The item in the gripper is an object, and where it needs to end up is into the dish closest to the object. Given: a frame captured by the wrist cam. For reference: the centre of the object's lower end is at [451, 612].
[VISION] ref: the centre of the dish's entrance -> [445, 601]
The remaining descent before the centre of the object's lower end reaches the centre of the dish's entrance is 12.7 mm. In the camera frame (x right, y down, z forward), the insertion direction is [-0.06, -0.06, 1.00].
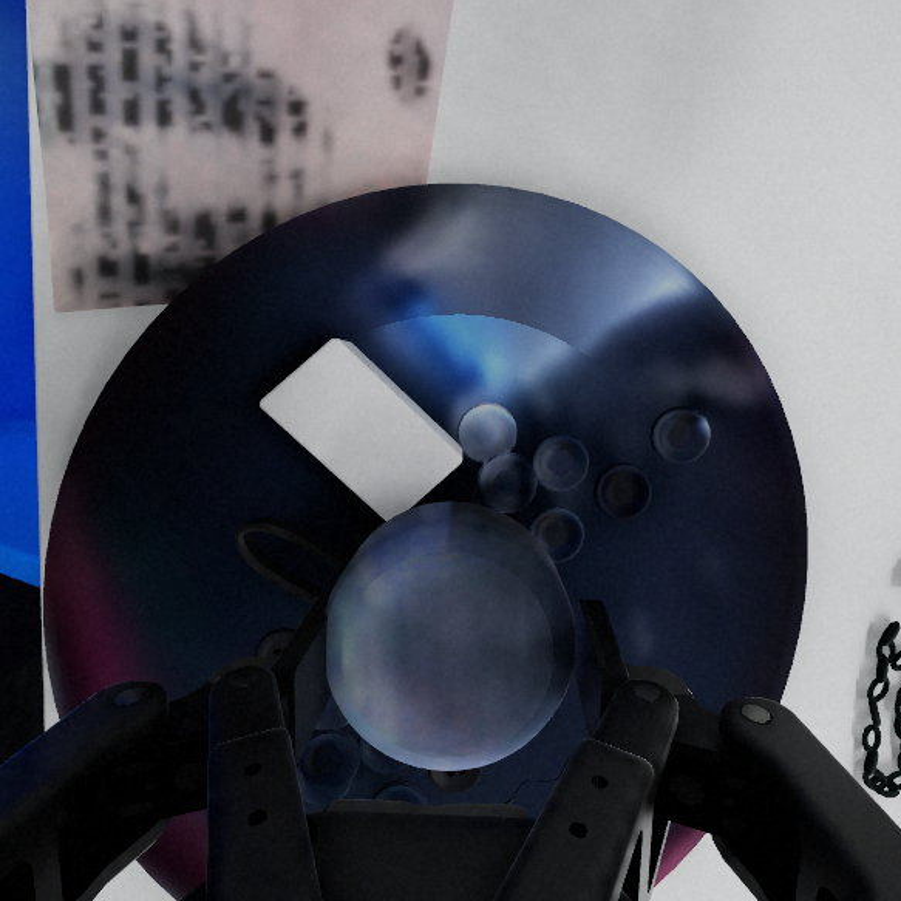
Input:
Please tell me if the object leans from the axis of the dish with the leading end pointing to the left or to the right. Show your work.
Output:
Leading end at [451, 612]
20 mm back along its center line: [445, 647]
If it were straight, that would be at [450, 647]
The difference has a component of 5.0 px to the left
At about 3.96 px/mm, that's 5.0 / 3.96 = 1.3 mm
Its back end leans asin(1.3 / 20) = 4° that way, so its leading end points to the right
=> right
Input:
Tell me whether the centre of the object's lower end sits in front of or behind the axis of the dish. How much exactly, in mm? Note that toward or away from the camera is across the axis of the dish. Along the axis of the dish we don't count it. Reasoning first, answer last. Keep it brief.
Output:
Leading end at [451, 612], dish at [445, 601]
Gap along the axis ≈ 12.7 mm
Pushed straight in, it lands at [452, 594]
Its miss has a component of 7.1 px toward the viewer
Scale that way ≈ 3.12 px/mm
Offset = 7.1 / 3.12 = 2.3 mm
=> in front, 2.3 mm
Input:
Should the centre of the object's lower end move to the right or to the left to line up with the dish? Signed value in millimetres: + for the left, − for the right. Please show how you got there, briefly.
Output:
Leading end at [451, 612], dish at [445, 601]
Gap along the axis ≈ 12.7 mm
Pushed straight in, it lands at [452, 594]
Its miss has a component of 7.1 px to the right
Scale that way ≈ 3.2 px/mm
Offset = 7.1 / 3.2 = 2.2 mm
=> 2.2
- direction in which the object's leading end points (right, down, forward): [0.00, -0.06, 1.00]
